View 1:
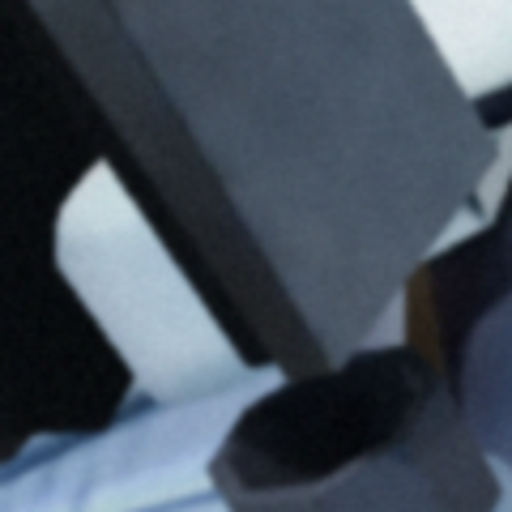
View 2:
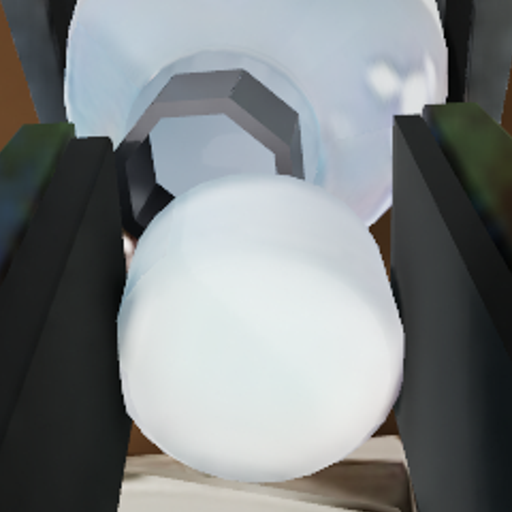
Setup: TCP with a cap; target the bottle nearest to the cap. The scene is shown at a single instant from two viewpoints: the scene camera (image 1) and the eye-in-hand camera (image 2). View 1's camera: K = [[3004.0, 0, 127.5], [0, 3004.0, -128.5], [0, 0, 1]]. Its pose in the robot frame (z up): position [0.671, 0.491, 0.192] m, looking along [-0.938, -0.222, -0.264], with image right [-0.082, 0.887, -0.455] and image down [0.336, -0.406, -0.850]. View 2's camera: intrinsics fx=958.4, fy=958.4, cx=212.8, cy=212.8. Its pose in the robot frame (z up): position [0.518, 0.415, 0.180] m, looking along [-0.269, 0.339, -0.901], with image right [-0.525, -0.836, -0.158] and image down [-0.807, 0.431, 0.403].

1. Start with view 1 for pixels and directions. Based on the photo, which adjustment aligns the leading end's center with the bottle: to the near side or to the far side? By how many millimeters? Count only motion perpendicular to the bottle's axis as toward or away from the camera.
8.9 mm to the near side
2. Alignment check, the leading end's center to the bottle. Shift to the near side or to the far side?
Near side
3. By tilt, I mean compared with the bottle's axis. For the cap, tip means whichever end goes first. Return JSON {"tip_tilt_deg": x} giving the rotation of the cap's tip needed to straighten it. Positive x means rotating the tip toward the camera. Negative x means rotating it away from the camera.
{"tip_tilt_deg": -4.5}
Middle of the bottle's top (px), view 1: [322, 421]
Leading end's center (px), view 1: [281, 299]
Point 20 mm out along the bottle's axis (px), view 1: [185, 170]
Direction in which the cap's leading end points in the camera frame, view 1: [0.55, 0.81, 0.19]
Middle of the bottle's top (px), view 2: [202, 189]
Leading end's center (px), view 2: [256, 293]
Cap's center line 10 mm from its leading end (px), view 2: [257, 354]
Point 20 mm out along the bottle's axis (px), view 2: [153, 299]
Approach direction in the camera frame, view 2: [0.16, -0.40, 0.90]
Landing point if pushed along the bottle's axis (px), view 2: [263, 266]
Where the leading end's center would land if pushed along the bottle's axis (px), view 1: [314, 360]
